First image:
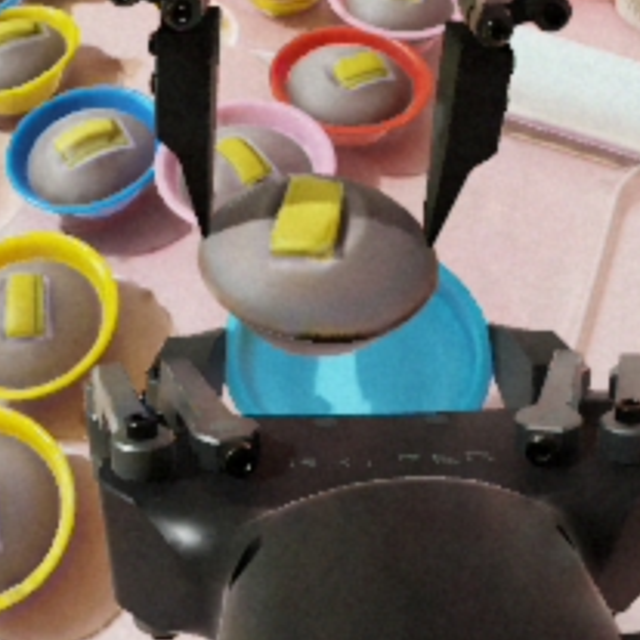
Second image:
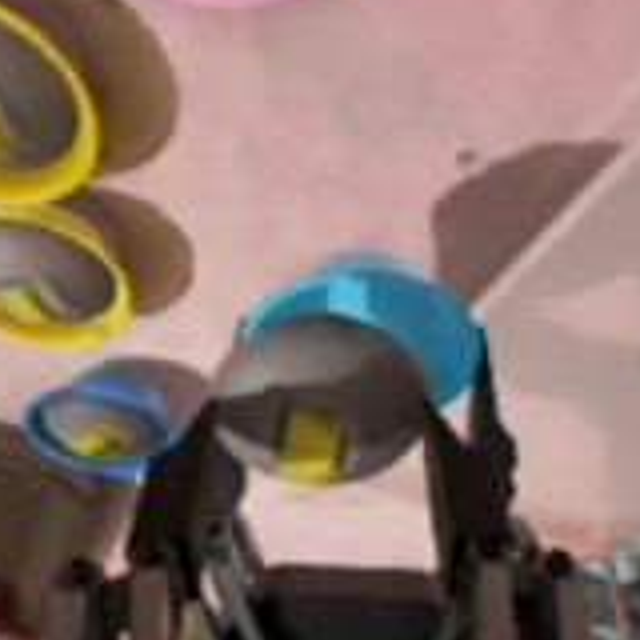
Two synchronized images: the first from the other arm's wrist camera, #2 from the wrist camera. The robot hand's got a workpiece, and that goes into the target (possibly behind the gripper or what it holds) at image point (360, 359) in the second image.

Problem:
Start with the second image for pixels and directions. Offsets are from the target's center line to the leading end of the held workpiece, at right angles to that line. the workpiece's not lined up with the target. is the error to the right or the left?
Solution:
to the left

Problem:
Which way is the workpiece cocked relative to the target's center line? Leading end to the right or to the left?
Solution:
Left

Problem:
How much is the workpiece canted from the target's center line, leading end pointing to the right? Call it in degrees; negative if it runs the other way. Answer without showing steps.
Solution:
-3

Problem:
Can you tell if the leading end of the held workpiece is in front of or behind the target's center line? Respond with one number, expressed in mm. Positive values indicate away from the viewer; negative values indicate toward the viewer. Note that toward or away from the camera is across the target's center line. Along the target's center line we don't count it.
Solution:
-7.4

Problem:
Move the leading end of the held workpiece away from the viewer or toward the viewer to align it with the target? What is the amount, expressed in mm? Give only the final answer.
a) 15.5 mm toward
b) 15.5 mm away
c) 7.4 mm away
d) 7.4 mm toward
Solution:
c

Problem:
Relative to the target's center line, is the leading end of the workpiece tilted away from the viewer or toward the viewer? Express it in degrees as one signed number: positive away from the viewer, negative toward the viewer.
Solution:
13

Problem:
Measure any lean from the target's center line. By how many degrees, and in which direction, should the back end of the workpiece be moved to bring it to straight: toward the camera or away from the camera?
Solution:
13°, away from the camera

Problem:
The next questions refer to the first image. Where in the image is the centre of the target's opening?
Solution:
[358, 343]

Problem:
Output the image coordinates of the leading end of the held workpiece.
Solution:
[315, 302]

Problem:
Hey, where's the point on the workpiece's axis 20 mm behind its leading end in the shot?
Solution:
[319, 247]

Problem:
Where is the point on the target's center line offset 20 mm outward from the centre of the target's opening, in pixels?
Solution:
[361, 304]

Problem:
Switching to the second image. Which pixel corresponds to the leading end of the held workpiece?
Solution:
[321, 366]

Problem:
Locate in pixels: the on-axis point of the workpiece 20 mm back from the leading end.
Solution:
[321, 411]

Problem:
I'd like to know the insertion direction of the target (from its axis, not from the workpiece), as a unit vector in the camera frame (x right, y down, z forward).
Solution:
[0.03, -0.78, 0.62]

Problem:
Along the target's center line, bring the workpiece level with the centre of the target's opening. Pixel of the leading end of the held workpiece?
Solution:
[323, 342]

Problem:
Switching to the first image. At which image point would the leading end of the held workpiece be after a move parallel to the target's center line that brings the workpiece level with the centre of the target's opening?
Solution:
[315, 320]
